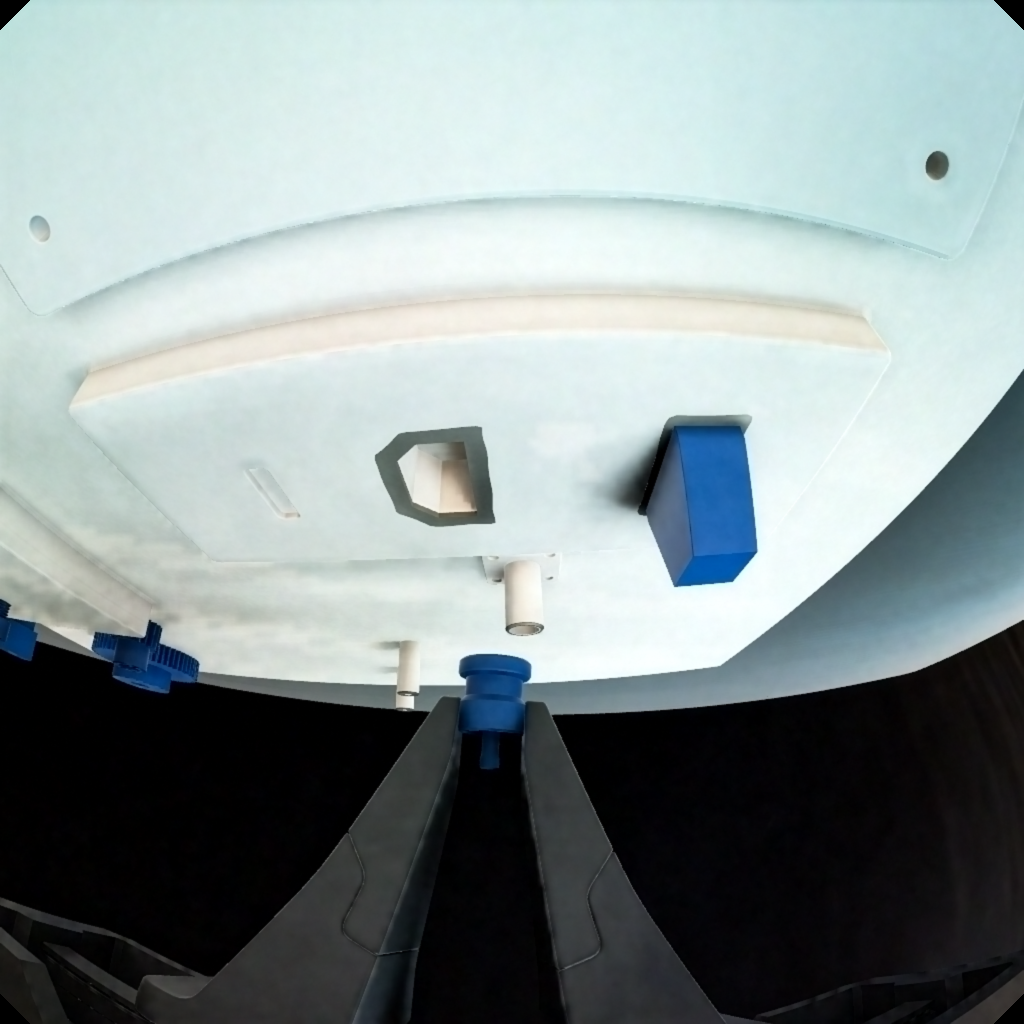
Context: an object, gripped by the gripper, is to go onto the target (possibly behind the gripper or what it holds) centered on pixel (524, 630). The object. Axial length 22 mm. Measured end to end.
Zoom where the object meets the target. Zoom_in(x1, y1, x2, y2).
zoom_in(370, 580, 600, 810)
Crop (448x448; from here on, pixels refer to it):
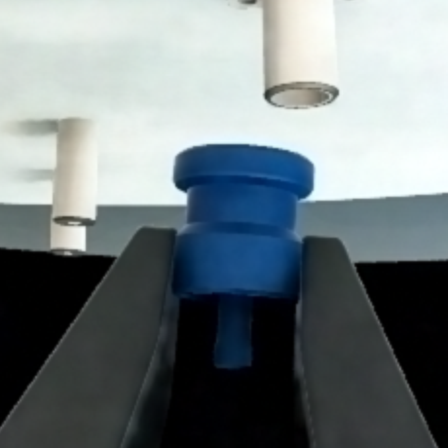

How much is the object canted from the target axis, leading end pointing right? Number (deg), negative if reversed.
4

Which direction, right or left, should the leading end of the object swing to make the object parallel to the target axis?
Left

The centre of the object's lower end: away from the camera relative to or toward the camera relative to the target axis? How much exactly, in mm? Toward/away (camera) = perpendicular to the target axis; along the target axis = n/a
Toward, 4.1 mm

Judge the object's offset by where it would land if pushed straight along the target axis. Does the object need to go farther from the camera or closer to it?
Farther from the camera, by 4.1 mm.
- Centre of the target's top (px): [301, 98]
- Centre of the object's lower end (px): [244, 159]
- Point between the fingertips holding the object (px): [252, 244]
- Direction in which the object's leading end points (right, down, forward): [0.05, -0.85, 0.53]
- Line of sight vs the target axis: 72°
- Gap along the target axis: 8.0 mm
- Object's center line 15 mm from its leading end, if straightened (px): [247, 301]
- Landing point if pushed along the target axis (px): [243, 88]
